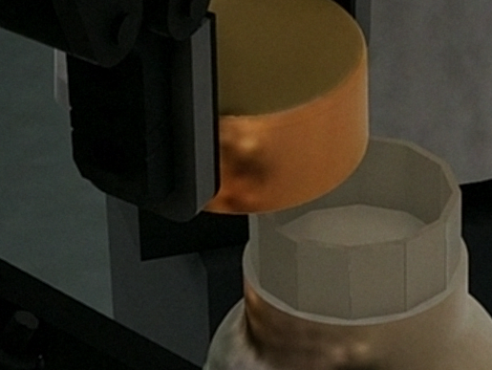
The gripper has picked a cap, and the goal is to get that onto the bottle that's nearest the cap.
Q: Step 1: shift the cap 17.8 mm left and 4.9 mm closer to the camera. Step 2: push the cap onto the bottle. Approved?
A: No. That move goes the wrong way. Swing the cap's top 5.3° farther from the camera, pivoting on its bottom. Move the cap 17.8 mm right and 4.9 mm closer to the camera. Then push it straight on.
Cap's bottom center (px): [244, 136]
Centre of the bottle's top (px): [353, 189]
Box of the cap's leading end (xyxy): [119, 63, 368, 215]
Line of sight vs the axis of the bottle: 56.7°
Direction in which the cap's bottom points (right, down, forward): [-0.02, 0.78, 0.63]
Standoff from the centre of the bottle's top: 7.6 mm
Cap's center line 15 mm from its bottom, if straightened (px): [241, 57]
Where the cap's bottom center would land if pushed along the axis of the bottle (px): [245, 175]
